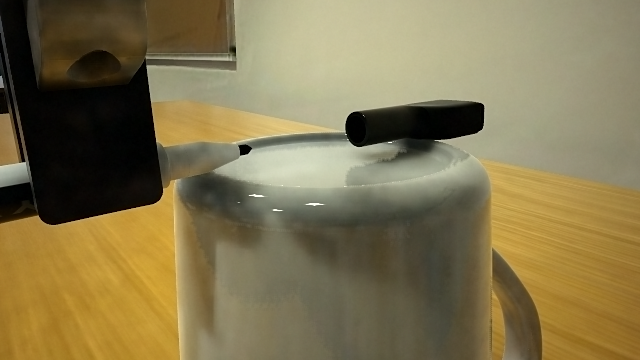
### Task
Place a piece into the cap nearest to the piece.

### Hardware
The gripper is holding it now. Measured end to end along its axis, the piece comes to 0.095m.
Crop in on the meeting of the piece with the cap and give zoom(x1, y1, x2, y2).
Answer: zoom(110, 0, 410, 300)
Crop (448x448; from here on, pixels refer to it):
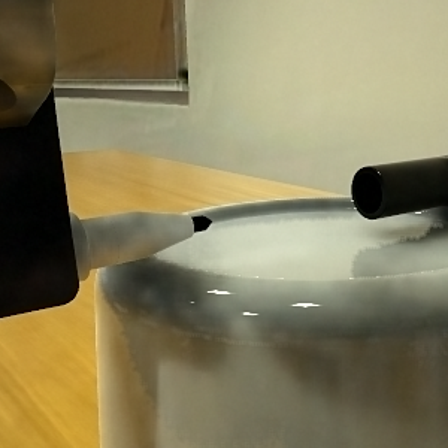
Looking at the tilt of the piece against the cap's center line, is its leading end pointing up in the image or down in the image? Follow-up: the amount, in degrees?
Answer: 0.9 degrees up
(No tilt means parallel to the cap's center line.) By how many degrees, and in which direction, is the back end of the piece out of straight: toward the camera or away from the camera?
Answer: 3.9°, away from the camera
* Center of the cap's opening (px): (368, 193)
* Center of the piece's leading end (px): (212, 221)
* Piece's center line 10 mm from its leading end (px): (152, 232)
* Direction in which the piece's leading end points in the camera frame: [0.82, -0.20, 0.54]
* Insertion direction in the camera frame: [0.78, -0.18, 0.60]
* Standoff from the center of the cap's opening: 34.1 mm
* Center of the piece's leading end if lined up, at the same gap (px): (206, 220)
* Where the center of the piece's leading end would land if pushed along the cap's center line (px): (374, 194)
